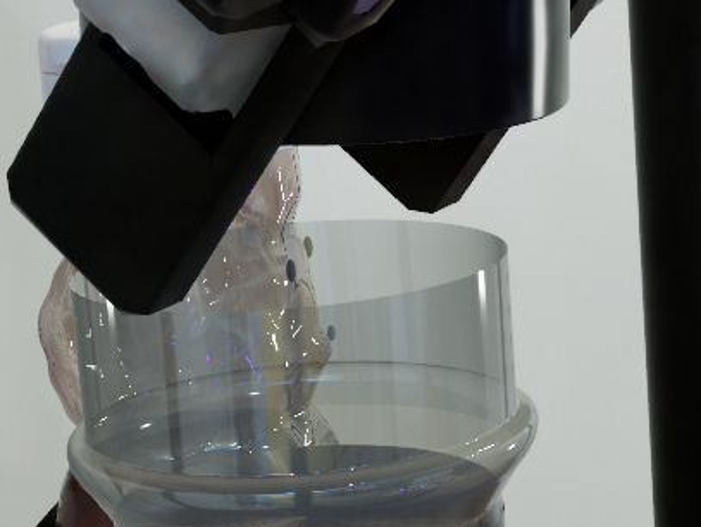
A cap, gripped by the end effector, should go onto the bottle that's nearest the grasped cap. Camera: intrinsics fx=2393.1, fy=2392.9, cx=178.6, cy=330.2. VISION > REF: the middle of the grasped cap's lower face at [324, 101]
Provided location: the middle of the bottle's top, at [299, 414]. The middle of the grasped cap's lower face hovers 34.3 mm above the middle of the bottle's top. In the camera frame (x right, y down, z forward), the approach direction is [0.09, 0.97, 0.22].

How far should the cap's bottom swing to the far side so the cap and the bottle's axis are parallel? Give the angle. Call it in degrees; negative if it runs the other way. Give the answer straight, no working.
-2
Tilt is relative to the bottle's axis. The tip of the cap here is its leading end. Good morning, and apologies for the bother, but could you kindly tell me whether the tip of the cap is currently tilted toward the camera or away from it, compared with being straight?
Away
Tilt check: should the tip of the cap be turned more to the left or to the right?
right
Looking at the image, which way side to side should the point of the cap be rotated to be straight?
Right
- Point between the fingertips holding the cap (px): [228, 220]
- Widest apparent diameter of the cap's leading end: 487 px
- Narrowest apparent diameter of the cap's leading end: 82 px
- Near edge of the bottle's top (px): [302, 481]
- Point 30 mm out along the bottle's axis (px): [277, 145]
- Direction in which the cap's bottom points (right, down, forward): [0.03, 0.97, 0.26]
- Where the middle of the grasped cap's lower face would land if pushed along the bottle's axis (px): [347, 409]
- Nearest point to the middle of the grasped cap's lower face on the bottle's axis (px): [274, 106]
